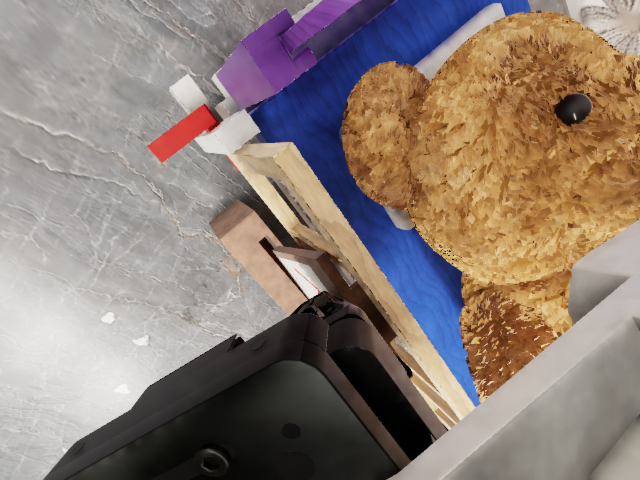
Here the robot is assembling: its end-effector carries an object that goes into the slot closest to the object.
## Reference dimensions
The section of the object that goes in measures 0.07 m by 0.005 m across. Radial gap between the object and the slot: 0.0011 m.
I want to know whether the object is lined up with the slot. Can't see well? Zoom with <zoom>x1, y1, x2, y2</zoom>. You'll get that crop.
<zoom>240, 200, 400, 360</zoom>
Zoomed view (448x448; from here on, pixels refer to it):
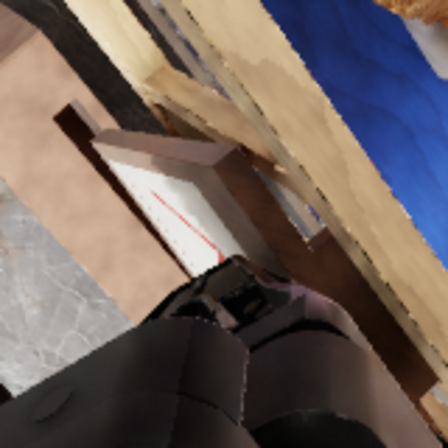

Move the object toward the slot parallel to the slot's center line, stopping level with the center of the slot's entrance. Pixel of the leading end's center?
(159, 226)

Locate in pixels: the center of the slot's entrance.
(154, 215)

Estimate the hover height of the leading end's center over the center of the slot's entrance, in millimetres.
21.0 mm

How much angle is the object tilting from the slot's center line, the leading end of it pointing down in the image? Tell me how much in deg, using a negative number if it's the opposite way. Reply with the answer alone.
12

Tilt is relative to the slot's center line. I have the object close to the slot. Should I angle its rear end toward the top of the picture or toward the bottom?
Bottom

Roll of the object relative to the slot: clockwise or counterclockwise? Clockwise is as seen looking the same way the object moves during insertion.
Clockwise

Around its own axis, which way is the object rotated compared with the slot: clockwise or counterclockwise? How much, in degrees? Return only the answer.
Clockwise, 4°

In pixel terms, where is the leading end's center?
(190, 256)

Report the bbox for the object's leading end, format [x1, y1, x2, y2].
[90, 128, 282, 376]

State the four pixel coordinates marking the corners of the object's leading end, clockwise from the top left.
(90, 141), (108, 128), (282, 362), (267, 376)

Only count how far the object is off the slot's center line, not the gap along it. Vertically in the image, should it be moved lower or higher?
Higher

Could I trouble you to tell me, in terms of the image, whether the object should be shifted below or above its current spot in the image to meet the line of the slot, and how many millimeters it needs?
Above, 2.9 mm

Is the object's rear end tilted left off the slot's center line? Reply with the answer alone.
Yes

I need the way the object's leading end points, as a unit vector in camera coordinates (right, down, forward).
[-0.33, -0.02, 0.94]
